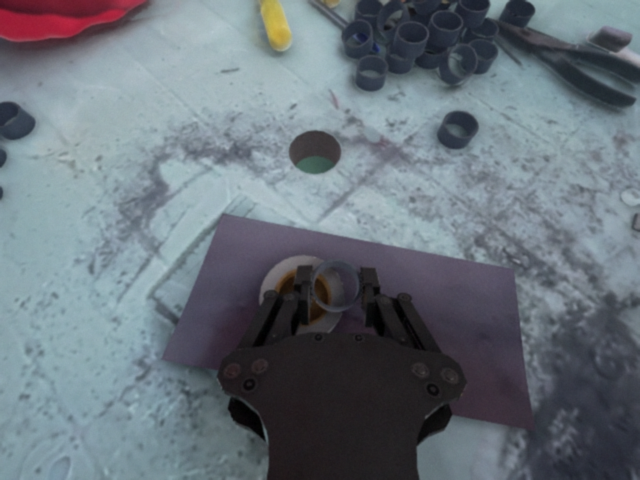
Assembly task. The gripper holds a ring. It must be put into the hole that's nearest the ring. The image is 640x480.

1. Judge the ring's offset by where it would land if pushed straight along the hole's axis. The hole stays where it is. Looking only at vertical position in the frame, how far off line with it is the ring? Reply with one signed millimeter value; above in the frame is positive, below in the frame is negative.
+5 mm

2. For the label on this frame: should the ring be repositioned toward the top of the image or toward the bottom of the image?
Bottom

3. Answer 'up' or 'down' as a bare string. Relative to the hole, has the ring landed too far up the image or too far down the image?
up

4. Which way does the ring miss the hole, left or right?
right

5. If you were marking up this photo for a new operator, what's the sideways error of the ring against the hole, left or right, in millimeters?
Right, 21 mm
